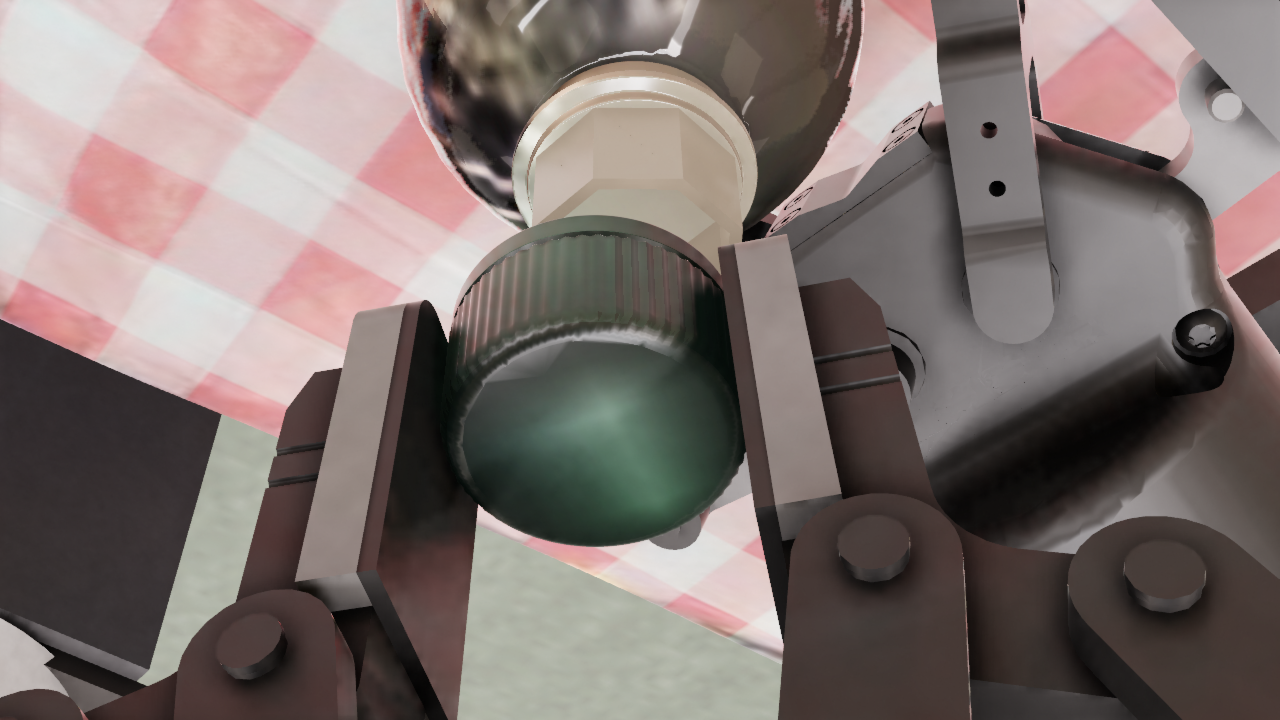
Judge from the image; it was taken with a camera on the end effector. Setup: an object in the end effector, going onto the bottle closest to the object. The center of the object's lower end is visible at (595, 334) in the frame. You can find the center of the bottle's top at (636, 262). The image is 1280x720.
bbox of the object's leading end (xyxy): [453, 213, 738, 442]
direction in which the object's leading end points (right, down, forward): [-0.02, -0.61, 0.79]
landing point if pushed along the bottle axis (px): (596, 264)

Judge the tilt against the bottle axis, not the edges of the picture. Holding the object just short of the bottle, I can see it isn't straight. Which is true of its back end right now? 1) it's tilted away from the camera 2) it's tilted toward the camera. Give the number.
2

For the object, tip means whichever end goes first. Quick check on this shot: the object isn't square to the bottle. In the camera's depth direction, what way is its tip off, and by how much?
Away from the camera, 5°

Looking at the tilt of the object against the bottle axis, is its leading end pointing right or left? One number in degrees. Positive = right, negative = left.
0

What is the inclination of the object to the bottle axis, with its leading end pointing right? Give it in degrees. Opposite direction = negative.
0
